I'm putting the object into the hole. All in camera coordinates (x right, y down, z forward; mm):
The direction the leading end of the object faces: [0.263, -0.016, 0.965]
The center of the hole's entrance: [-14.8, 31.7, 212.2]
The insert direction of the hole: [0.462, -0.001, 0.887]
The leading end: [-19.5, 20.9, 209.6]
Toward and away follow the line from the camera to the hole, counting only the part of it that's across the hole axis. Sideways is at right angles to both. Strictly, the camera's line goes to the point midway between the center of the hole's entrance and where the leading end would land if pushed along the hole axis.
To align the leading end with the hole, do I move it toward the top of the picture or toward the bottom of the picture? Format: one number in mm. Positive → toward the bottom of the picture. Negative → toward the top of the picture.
11
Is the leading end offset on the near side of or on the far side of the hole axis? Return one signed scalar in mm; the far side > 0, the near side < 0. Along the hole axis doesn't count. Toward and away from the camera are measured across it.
0
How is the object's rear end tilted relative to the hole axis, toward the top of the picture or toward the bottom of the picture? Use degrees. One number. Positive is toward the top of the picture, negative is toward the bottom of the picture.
-3.6
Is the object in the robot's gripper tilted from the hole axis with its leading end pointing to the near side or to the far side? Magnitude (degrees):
Far side, 11.7 deg
